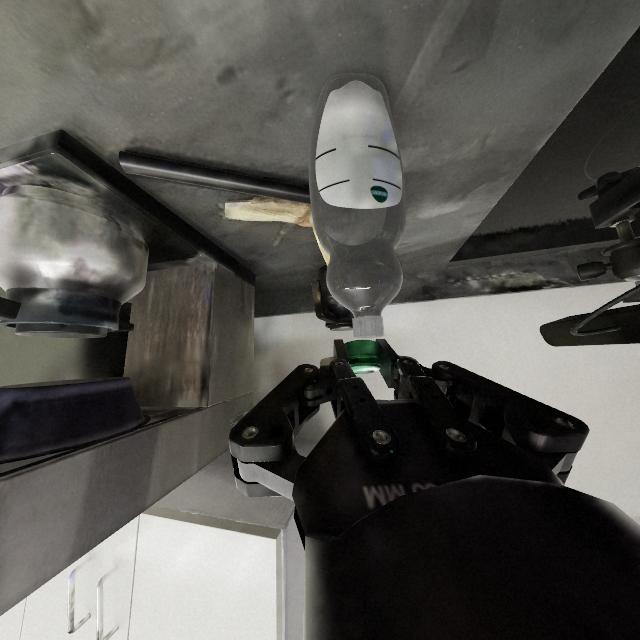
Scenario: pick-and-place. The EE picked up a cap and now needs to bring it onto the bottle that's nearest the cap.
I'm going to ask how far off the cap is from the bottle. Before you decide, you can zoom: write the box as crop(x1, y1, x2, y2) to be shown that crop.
crop(310, 310, 410, 410)
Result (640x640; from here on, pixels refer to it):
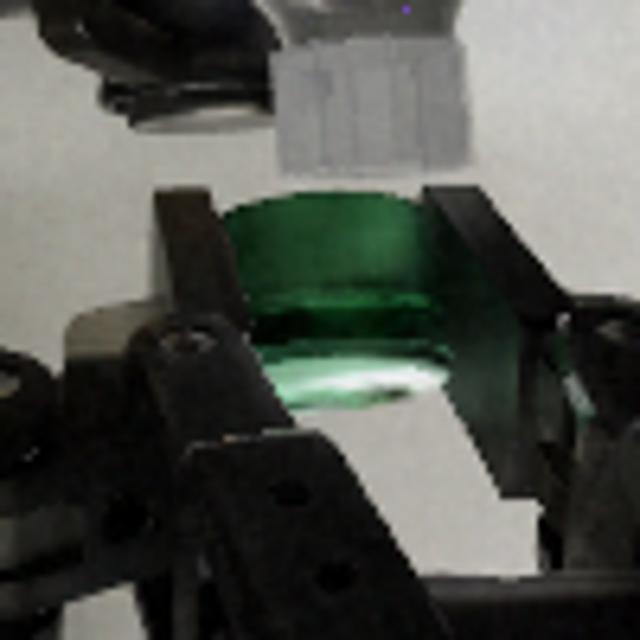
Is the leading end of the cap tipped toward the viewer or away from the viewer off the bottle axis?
Away
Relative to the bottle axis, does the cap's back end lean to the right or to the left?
Right
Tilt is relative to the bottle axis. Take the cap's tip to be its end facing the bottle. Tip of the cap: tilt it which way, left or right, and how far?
3° to the right
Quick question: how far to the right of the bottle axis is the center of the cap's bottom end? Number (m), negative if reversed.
-0.0089
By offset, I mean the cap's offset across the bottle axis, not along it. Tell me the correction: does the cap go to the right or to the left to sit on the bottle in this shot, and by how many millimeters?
To the right, 8.9 millimeters
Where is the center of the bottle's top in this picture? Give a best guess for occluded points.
(378, 173)
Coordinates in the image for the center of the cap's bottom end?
(311, 231)
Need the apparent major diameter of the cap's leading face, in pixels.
241
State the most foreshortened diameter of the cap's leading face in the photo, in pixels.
79
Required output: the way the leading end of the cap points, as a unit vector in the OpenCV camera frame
[-0.03, -0.89, 0.45]
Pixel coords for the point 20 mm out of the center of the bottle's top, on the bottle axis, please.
(391, 333)
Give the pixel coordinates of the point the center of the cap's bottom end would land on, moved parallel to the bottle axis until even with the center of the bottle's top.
(307, 178)
